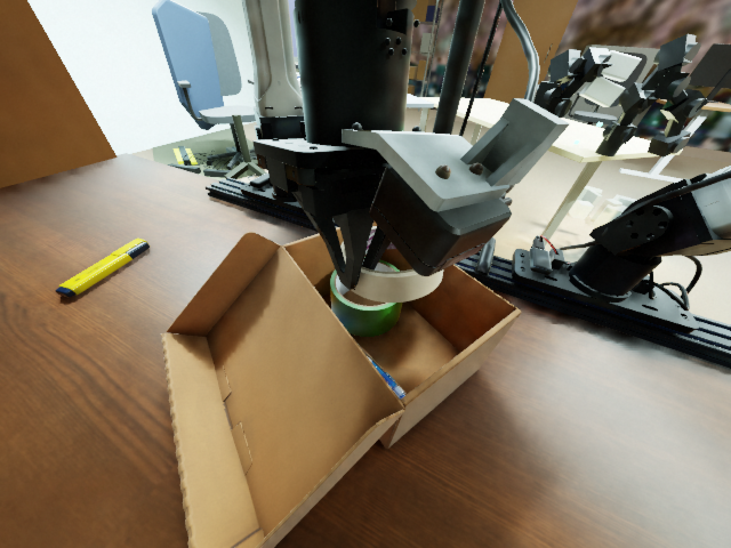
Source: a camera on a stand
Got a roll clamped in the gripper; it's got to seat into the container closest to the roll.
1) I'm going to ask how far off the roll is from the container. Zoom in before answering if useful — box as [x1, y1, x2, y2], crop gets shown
[160, 118, 590, 548]
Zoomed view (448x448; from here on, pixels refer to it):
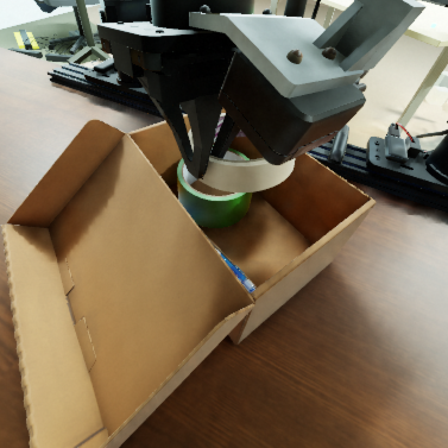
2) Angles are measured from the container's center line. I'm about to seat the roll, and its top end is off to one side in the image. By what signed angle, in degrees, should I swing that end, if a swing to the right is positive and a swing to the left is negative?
8.1°
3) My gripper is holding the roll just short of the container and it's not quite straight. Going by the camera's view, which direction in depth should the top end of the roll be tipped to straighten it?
Toward the camera
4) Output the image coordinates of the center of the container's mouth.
(237, 164)
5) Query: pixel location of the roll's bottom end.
(240, 158)
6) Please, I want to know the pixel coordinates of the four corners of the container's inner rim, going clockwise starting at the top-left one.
(129, 135), (231, 102), (369, 200), (250, 295)
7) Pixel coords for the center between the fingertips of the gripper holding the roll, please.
(202, 169)
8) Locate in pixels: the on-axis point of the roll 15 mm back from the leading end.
(240, 144)
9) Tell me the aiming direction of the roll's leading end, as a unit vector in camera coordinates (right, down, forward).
[0.06, 0.82, 0.58]
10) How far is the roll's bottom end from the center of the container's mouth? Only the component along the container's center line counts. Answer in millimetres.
8.9 mm
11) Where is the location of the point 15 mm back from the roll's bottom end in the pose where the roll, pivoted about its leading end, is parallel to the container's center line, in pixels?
(243, 145)
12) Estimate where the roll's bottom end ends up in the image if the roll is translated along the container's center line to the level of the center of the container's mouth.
(239, 166)
